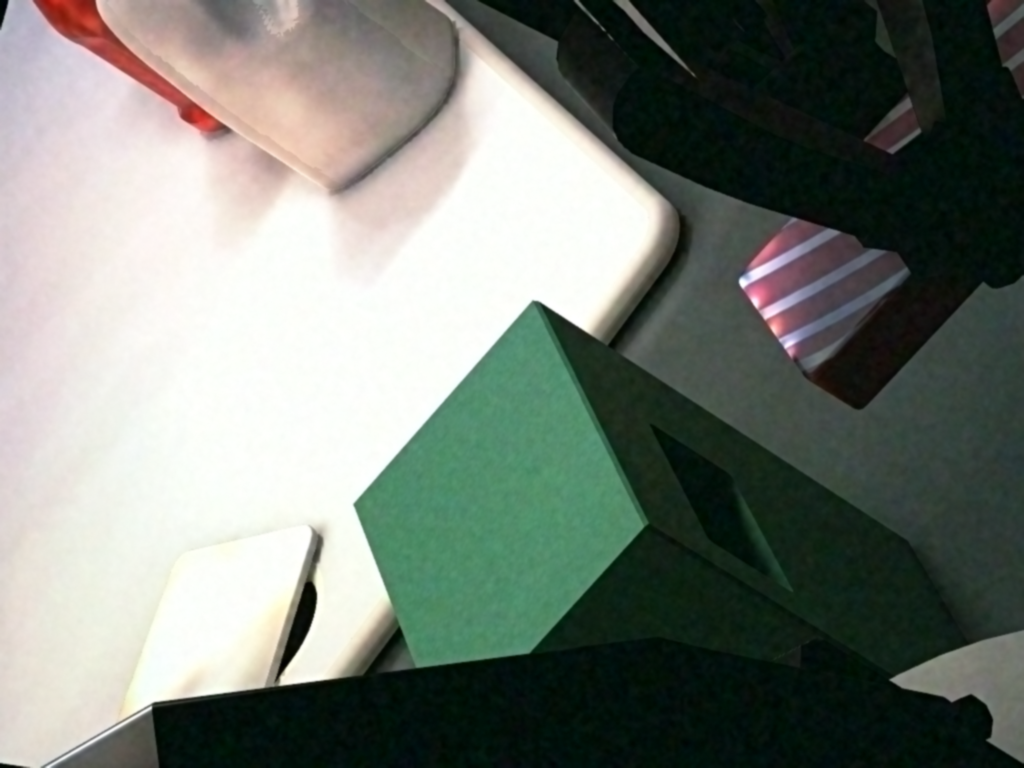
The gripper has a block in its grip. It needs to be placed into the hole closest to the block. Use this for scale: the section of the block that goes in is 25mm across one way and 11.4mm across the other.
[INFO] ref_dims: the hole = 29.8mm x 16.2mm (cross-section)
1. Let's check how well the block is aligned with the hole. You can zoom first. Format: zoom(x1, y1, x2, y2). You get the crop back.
zoom(430, 170, 980, 720)
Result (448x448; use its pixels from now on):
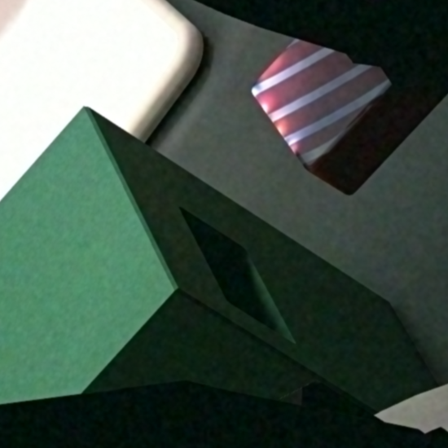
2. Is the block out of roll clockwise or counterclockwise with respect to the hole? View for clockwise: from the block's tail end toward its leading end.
counterclockwise
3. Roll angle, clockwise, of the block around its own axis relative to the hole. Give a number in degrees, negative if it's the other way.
-8.7
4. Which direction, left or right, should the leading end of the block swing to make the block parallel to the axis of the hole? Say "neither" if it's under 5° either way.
neither
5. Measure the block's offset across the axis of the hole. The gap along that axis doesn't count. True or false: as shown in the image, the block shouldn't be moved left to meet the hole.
True
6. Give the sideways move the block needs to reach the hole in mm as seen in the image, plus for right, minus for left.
+7.0 mm
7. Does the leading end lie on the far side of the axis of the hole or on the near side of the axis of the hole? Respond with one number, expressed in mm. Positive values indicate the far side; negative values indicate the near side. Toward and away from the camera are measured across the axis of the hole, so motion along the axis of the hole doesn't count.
8.4
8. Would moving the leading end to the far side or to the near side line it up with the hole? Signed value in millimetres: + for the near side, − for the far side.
8.4
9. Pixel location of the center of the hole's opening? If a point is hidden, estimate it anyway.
x=236, y=273
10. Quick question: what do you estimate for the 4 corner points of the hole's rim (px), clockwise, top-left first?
x=177, y=204, x=244, y=248, x=296, y=345, x=227, y=301
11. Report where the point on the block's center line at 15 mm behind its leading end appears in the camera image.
x=358, y=78
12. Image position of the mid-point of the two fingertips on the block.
x=429, y=44
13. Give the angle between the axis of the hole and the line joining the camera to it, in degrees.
75.3°
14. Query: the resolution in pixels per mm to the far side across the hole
1.5
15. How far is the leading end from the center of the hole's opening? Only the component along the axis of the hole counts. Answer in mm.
21.7 mm
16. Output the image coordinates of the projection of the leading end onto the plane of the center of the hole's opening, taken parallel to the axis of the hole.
x=213, y=236
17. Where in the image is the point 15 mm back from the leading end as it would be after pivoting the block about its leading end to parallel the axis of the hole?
x=357, y=78
